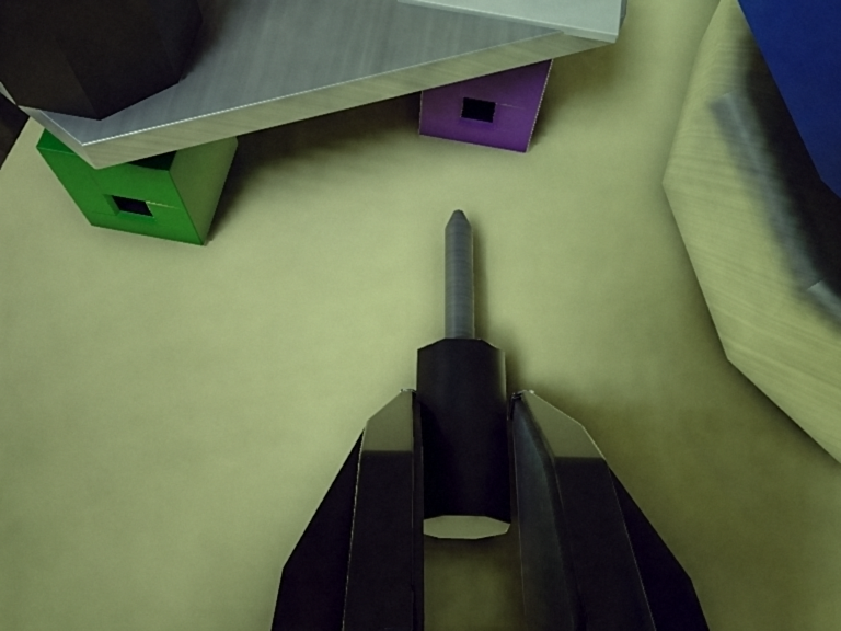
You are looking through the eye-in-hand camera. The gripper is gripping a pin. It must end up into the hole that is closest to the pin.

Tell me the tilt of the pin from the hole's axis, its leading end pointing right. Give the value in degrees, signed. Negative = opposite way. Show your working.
Leading end at [458, 211]
50 mm back along its center line: [460, 480]
If it were straight, that would be at [404, 482]
The difference has a component of 53.9 px right
At about 6.52 px/mm, that's 53.9 / 6.52 = 8.3 mm
Its back end leans asin(8.3 / 50) = 10° that way, so its leading end points left
So: -10

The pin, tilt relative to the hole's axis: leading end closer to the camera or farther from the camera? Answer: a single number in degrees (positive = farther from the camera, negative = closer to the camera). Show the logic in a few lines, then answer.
If it were straight, the pin would be seen about 59° from end-on
It's seen about 53° from end-on
Its back end leans 59 - 53 = 6° closer to the camera, so its leading end points farther from the camera
So: +6

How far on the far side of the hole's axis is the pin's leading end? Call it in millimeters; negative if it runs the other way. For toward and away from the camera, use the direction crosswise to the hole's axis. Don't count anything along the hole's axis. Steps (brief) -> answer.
Leading end at [458, 211], hole at [477, 112]
Gap along the axis ≈ 20.9 mm
Pushed straight in, it lands at [476, 120]
Its miss has a component of 8.0 px farther from the camera
Scale that way ≈ 3.36 px/mm
Offset = 8.0 / 3.36 = 2.4 mm
So: +2.4
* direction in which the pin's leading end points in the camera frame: [0.02, -0.88, 0.48]
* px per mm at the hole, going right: 5.3
